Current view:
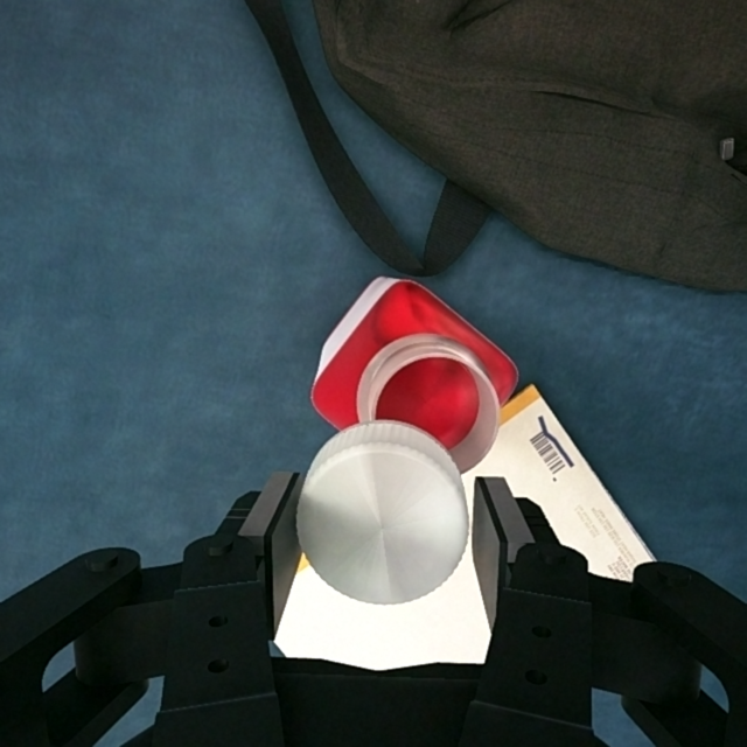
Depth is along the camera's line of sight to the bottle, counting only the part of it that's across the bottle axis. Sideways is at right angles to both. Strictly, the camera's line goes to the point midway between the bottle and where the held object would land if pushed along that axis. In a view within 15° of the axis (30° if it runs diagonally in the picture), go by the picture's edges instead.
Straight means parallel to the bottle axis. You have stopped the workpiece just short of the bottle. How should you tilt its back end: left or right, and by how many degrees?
Right, 6°
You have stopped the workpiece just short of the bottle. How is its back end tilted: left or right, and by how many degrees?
Left, 6°
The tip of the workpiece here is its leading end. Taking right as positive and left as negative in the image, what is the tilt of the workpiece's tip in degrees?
6°
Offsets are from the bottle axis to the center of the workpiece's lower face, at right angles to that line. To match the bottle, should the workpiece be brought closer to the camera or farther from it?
Closer
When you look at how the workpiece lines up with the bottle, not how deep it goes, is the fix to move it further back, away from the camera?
No
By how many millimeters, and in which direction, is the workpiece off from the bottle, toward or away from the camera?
12.7 mm away from the camera
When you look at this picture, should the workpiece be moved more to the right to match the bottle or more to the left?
right
